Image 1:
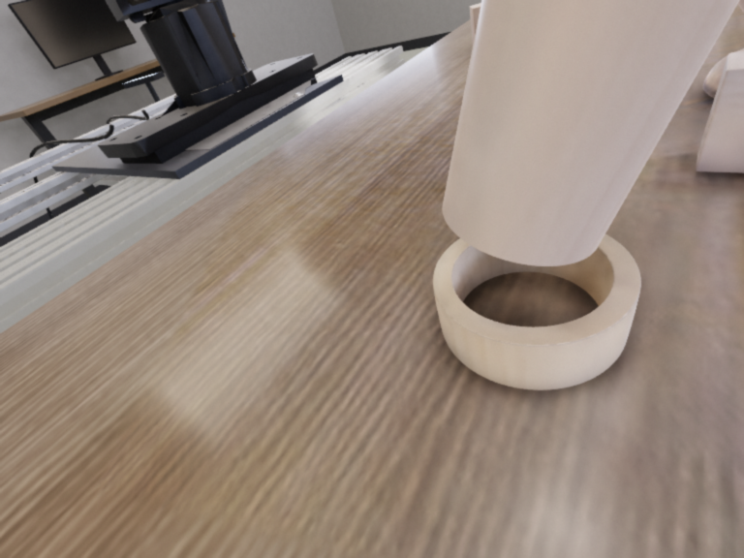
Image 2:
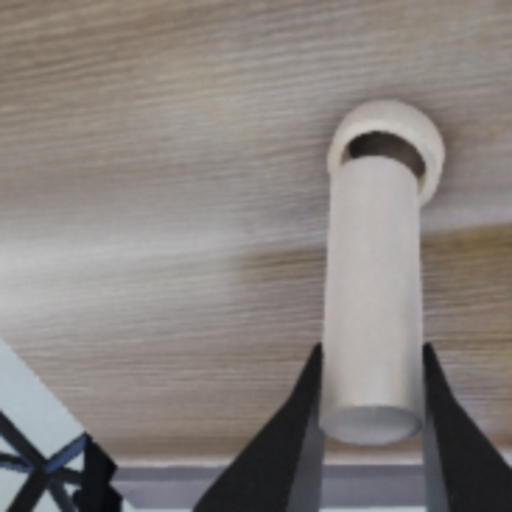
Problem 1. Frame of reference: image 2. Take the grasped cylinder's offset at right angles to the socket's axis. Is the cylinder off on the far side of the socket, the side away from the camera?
No

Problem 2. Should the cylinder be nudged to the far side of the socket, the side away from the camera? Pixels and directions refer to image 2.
Yes

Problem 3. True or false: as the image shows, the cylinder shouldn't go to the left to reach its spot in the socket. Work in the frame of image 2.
True

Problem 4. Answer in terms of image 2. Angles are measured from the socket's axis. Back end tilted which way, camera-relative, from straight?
Away from the camera.

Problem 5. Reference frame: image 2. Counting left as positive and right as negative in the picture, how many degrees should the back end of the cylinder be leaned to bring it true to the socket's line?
14°

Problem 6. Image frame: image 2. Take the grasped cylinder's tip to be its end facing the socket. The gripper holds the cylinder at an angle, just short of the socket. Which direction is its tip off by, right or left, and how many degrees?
Left, 14 degrees
